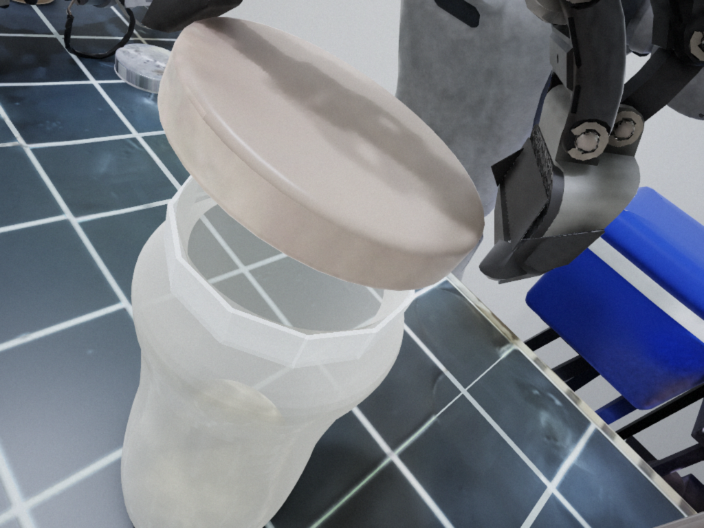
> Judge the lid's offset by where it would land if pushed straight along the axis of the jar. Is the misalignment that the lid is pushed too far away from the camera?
Yes
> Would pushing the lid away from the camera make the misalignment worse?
Yes
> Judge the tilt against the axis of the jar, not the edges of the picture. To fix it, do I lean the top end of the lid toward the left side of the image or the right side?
Left side
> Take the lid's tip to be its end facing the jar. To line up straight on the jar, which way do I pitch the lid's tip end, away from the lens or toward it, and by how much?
Away from the lens, 5°
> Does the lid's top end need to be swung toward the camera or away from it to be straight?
The top end needs to be swung toward the camera.
